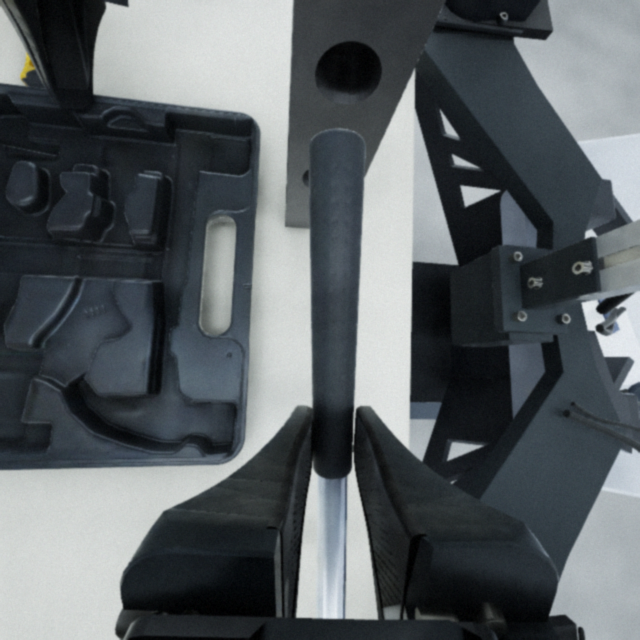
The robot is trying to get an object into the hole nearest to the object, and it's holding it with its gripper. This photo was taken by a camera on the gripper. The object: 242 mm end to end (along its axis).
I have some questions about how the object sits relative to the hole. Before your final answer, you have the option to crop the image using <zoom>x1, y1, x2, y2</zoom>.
<zoom>110, 0, 490, 380</zoom>
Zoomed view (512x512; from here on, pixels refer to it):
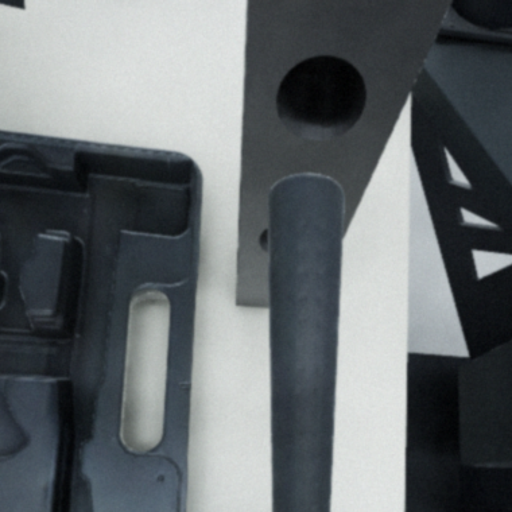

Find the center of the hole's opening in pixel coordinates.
(321, 103)

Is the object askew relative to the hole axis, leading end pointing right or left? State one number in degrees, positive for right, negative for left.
1

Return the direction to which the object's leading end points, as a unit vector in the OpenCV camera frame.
[0.02, -1.00, -0.03]

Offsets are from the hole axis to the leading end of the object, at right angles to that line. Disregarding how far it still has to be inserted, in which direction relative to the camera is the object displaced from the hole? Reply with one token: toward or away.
toward

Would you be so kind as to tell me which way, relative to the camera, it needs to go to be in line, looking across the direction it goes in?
Away from the camera

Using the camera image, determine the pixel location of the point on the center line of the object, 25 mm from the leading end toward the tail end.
(304, 279)

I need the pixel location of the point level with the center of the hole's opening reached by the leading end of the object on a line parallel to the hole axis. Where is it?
(306, 95)

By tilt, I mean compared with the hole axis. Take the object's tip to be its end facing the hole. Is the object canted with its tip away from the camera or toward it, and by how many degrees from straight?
Tip toward the camera, 10°

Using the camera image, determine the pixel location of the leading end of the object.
(305, 193)
